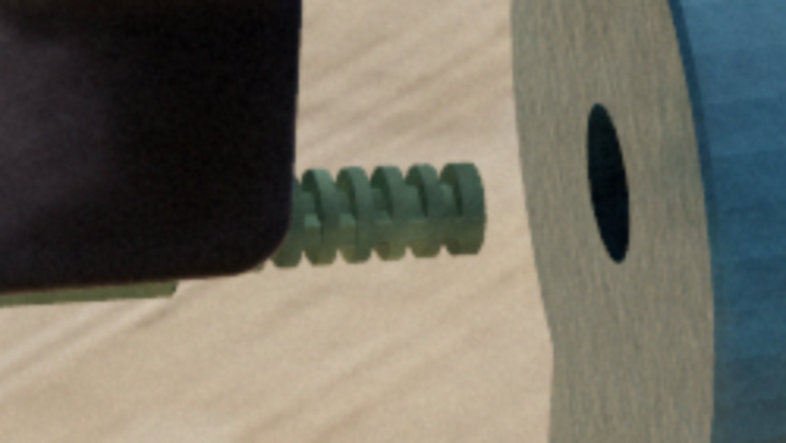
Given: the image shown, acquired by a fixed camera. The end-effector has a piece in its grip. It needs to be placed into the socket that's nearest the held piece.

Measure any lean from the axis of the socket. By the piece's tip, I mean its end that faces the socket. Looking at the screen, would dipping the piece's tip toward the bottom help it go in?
No

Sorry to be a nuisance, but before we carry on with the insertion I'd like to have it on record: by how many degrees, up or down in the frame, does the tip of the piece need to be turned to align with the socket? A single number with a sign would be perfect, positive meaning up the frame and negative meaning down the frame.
+4°

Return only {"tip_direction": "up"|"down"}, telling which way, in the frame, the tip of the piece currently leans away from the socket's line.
{"tip_direction": "down"}

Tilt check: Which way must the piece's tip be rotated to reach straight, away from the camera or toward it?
The tip must be rotated 3° toward the camera.

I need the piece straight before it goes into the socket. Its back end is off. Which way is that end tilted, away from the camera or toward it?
Toward the camera.

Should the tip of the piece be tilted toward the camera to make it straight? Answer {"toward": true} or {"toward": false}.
{"toward": true}
